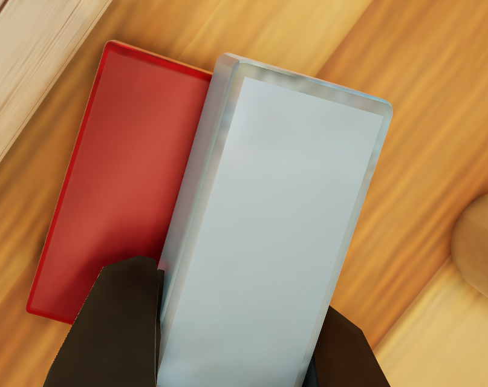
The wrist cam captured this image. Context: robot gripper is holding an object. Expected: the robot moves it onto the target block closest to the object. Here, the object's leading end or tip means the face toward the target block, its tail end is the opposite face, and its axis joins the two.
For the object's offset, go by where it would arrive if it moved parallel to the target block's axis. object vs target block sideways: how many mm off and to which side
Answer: 22.9 mm, right
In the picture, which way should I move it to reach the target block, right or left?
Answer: left
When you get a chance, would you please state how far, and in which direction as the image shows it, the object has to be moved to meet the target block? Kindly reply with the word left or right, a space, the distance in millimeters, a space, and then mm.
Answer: left 22.9 mm
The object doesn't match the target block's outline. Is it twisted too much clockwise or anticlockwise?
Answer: anticlockwise
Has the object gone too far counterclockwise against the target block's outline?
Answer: Yes
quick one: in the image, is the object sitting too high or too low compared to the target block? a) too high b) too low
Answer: b
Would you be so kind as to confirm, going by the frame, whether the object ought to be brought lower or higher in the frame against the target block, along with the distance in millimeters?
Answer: Higher, 1.4 mm
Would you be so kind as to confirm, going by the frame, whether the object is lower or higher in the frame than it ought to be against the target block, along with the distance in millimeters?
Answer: Lower, 1.4 mm
